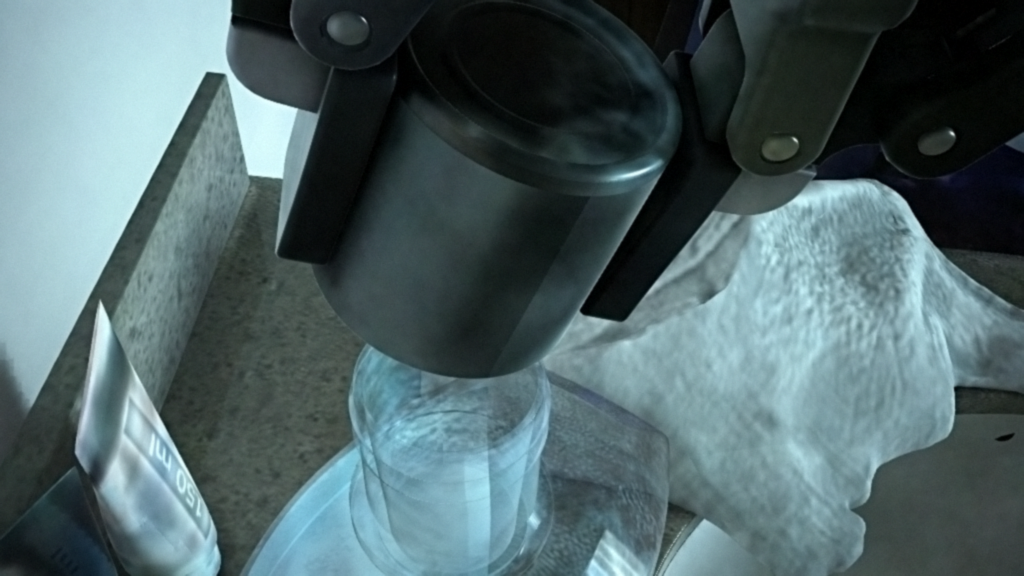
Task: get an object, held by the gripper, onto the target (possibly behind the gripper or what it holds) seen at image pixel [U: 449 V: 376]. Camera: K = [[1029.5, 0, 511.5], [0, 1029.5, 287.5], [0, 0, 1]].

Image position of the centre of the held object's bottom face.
(444, 266)
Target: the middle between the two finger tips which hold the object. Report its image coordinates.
(450, 244)
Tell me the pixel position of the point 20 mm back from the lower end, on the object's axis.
(486, 179)
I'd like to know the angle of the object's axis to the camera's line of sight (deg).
44
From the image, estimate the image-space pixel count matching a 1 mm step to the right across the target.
5.6
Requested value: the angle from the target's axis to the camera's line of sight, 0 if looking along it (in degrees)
36
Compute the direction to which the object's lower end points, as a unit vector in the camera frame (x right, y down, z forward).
[-0.35, 0.60, 0.72]
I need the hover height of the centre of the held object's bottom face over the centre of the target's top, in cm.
3.00
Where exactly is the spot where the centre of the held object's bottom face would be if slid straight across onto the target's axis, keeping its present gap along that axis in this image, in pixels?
(447, 262)
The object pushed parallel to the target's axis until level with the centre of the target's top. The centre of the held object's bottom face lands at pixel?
(446, 380)
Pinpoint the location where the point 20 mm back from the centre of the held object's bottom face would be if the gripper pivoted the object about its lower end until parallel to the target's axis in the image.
(441, 171)
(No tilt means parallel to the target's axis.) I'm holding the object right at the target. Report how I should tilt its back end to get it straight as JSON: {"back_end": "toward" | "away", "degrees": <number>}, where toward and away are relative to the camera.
{"back_end": "away", "degrees": 2}
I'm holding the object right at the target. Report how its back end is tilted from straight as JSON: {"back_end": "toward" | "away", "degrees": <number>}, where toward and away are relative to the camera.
{"back_end": "toward", "degrees": 2}
